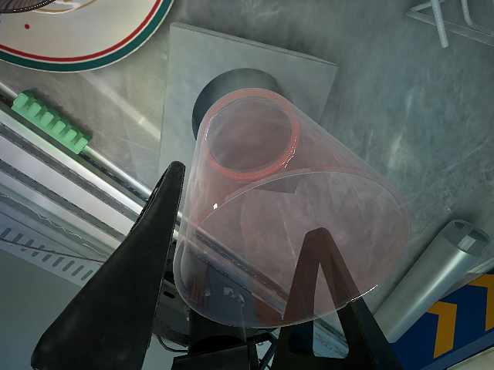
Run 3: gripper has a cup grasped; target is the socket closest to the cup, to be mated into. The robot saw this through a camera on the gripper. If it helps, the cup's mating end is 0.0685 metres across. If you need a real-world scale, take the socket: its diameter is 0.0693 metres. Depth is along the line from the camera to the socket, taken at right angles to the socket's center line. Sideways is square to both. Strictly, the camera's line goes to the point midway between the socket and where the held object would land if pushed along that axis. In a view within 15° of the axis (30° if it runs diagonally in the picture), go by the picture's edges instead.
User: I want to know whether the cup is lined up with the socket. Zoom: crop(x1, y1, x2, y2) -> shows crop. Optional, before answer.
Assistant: crop(100, 30, 390, 320)
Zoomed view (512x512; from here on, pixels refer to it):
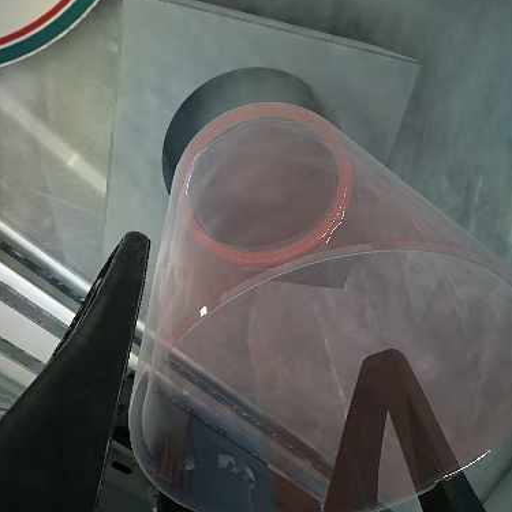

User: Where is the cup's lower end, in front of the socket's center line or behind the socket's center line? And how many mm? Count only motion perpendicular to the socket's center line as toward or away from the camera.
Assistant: 0.8 mm behind

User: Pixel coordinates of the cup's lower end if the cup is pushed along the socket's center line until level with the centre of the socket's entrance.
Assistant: [254, 167]

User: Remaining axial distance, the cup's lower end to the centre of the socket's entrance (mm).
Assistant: 24.1 mm

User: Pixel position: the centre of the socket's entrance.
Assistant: [255, 165]

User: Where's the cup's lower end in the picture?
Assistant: [264, 190]

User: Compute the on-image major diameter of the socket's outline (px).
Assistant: 185

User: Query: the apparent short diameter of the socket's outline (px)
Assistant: 176

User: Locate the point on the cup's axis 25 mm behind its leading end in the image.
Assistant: [278, 229]

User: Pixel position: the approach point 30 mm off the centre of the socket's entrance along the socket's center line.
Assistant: [268, 194]

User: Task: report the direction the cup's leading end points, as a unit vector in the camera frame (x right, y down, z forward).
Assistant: [-0.16, -0.59, 0.79]

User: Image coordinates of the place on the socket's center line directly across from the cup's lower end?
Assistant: [265, 188]

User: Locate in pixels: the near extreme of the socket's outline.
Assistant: [217, 75]

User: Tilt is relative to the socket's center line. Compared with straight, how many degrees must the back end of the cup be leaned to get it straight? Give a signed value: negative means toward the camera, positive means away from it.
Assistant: -6°

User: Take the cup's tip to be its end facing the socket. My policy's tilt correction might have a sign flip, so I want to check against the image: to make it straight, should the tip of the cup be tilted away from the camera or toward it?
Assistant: The tip should be tilted away from the camera.
